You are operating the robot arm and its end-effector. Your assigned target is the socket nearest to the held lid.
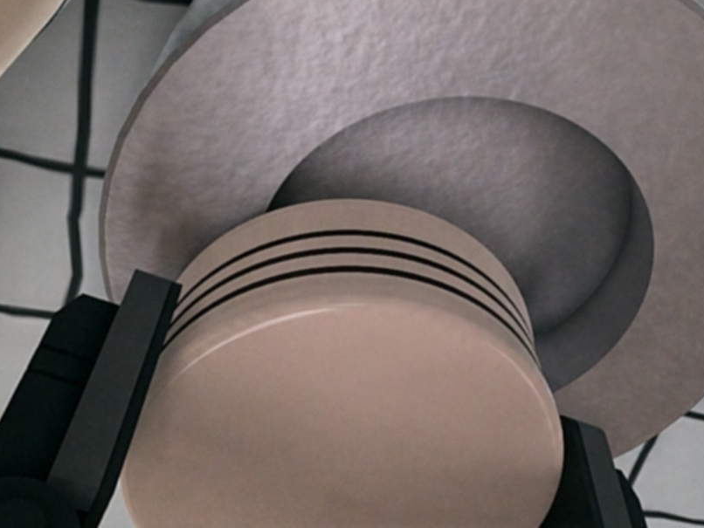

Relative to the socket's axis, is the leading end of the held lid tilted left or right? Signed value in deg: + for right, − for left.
-1.1
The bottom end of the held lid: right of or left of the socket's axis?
left
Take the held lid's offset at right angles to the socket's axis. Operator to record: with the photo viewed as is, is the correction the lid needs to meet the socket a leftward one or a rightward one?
Rightward
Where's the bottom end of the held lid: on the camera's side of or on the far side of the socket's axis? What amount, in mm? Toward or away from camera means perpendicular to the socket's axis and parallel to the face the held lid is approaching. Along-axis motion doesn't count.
far side, 13 mm
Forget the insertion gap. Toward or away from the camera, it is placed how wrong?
Too far away from the camera
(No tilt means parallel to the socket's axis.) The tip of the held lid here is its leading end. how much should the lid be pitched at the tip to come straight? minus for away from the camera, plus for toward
+3.5°
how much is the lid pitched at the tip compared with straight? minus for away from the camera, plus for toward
-3.5°
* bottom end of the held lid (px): (347, 361)
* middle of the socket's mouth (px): (456, 277)
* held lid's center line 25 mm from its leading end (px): (347, 473)
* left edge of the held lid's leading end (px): (158, 376)
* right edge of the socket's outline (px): (652, 266)
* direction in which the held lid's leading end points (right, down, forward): [-0.09, -0.47, 0.88]
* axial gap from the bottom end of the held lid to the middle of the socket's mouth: 5 mm
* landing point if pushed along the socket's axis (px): (348, 340)
